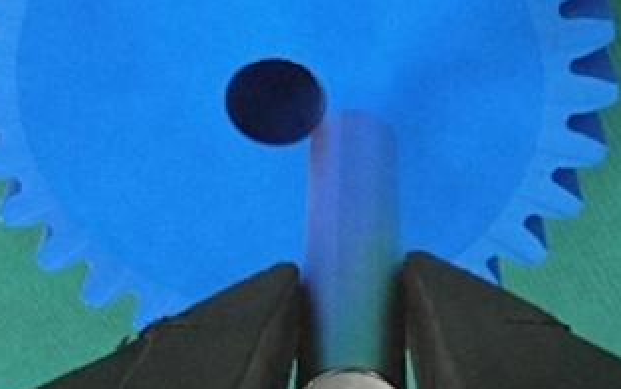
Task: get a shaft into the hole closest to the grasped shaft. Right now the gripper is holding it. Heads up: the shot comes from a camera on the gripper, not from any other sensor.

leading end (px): [353, 145]
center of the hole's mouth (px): [275, 102]
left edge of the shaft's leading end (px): [309, 142]
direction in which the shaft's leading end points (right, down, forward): [0.08, -0.53, 0.84]
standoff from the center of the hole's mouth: 13.0 mm
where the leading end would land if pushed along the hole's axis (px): [354, 100]
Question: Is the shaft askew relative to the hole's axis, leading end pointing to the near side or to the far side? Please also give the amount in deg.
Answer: near side, 1 deg
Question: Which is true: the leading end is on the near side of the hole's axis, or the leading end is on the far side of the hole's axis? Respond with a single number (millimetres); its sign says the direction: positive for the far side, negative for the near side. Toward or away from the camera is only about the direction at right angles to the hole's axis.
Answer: -1.2
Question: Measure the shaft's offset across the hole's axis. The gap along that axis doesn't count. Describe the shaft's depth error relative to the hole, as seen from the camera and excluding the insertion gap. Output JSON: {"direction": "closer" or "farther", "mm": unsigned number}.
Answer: {"direction": "closer", "mm": 1.2}
